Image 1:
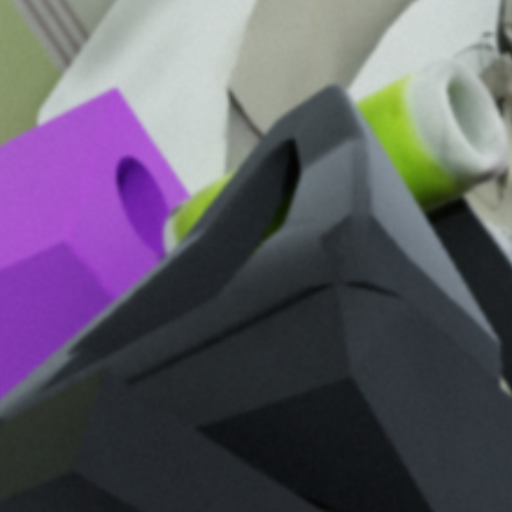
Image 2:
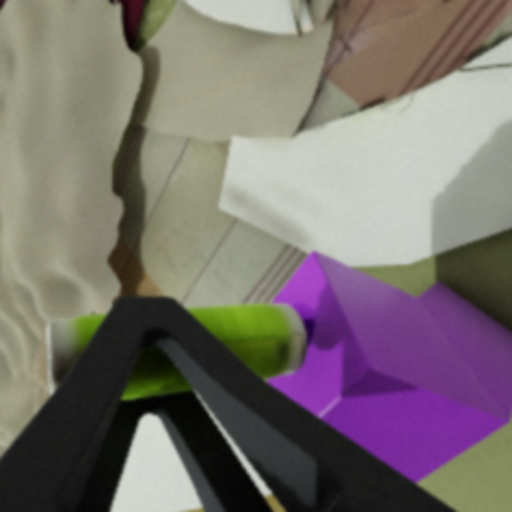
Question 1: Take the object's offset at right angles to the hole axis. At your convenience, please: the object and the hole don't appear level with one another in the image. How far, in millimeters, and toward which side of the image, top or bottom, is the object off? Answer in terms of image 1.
Toward the bottom, 13.1 mm

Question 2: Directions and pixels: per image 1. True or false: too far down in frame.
True

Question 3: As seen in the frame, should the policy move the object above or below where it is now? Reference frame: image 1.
Above

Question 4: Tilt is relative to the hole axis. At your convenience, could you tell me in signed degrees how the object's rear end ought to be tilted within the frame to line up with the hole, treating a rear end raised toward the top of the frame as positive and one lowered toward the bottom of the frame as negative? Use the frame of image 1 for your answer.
-4°

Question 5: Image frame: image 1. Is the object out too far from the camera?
No

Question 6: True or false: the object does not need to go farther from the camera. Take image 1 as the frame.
False

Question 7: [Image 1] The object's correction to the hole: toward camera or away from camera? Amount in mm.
Away from camera, 7.8 mm.

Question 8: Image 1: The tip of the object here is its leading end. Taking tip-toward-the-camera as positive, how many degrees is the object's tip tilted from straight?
-23 degrees

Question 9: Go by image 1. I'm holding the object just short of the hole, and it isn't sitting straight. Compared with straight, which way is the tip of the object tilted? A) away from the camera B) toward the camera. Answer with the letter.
A
